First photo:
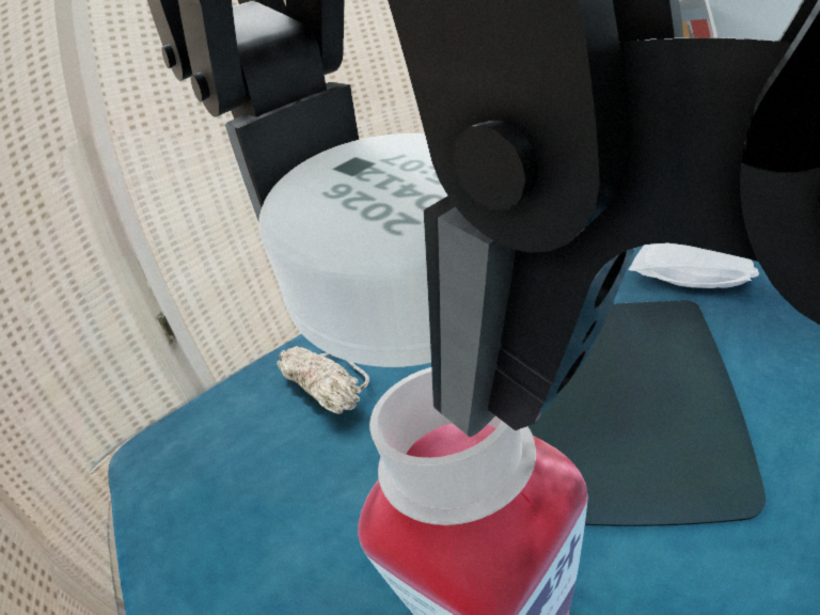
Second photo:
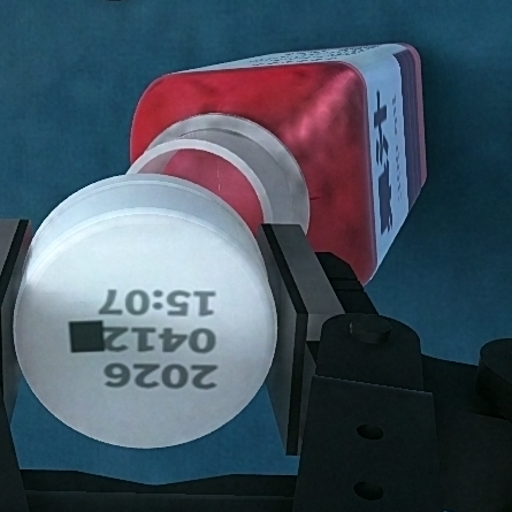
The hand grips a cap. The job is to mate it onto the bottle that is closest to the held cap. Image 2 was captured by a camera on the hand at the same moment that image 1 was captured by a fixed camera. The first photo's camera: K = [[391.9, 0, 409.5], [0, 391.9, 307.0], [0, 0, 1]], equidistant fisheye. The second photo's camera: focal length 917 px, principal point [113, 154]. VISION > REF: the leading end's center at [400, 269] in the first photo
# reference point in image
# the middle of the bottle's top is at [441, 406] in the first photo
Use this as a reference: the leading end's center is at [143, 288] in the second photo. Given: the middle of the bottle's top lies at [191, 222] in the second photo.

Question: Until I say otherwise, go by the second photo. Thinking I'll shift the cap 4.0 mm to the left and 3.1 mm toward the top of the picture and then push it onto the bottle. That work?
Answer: No. Swing the cap's rear end 22.6° to the left and 7.3° toward the top of the picture, pivoting on its leading end. Then make that move, and slide it straight on.
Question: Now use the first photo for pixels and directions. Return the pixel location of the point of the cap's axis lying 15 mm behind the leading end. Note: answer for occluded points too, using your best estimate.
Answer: [391, 193]
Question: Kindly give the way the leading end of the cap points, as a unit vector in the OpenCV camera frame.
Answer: [0.07, 0.68, 0.73]
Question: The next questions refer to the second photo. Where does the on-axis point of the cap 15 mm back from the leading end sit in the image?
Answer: [144, 331]
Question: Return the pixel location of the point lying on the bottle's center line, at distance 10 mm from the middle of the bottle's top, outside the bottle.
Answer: [174, 233]
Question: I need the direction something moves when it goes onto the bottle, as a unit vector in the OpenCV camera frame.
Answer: [0.40, -0.15, 0.90]
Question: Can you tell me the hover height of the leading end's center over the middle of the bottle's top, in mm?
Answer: 35.5 mm
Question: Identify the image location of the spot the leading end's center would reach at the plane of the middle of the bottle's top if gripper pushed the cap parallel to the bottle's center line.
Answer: [210, 238]
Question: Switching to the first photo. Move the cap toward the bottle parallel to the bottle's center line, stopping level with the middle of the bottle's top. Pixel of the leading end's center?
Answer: [444, 421]
